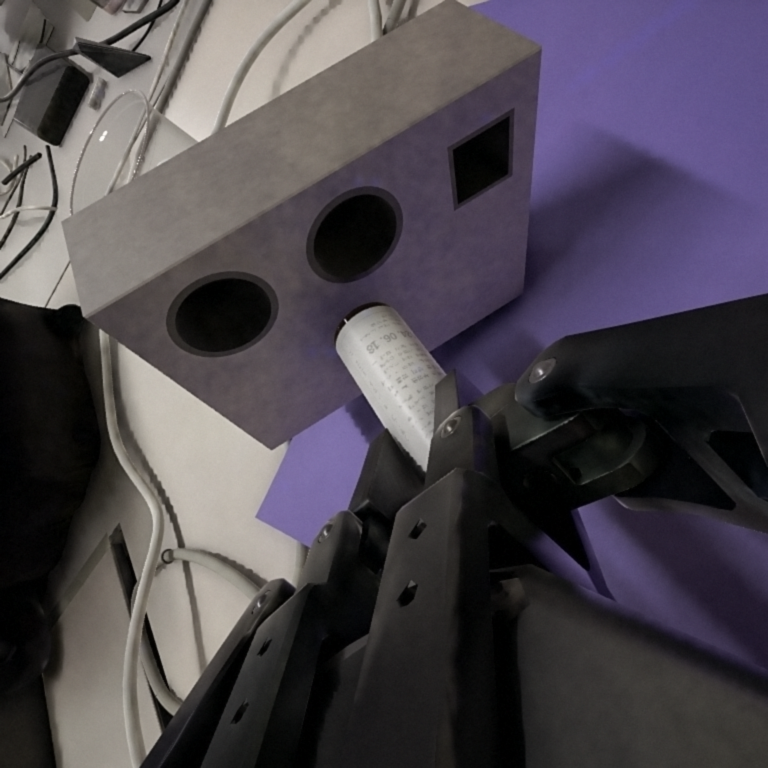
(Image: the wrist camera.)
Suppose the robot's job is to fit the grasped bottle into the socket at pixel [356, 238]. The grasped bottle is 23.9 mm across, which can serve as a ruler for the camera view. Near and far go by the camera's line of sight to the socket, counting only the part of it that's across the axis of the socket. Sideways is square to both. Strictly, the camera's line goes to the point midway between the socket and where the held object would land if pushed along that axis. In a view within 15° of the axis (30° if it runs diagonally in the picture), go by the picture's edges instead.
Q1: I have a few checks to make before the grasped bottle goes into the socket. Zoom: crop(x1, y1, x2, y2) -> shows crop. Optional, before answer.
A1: crop(210, 150, 600, 540)
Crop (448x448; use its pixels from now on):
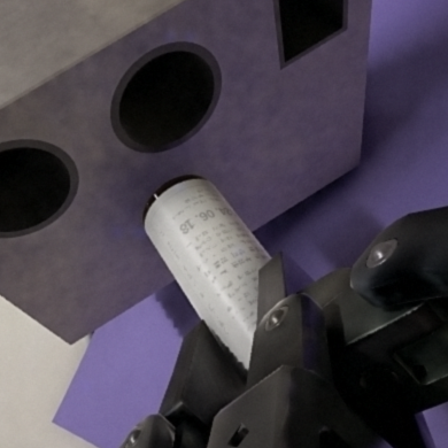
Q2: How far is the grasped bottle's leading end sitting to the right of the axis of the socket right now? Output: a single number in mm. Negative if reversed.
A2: -15.2
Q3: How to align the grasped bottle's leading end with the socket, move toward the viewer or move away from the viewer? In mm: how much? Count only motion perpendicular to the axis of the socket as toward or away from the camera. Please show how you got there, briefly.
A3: Leading end at (176, 203), socket at (168, 101)
Gap along the axis ≈ 12.2 mm
Pushed straight in, it lands at (157, 177)
Its miss has a component of 52.7 px away from the viewer
Scale that way ≈ 2.47 px/mm
Offset = 52.7 / 2.47 = 21.3 mm
=> Toward, 21.3 mm
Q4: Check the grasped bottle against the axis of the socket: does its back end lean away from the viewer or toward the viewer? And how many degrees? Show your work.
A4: If it were straight, the grasped bottle would be seen about 53° from end-on
It's seen about 52° from end-on
Its back end leans 53 - 52 = 1° toward the viewer, so its leading end points away from the viewer
=> Toward, 1°
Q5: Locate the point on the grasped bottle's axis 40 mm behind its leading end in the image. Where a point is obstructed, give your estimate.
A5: (248, 305)
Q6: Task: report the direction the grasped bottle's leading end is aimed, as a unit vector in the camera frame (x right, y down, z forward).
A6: [-0.48, -0.71, 0.51]
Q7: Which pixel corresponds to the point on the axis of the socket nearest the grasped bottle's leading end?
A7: (190, 128)
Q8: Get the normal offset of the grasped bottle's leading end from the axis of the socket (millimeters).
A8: 26.2 mm
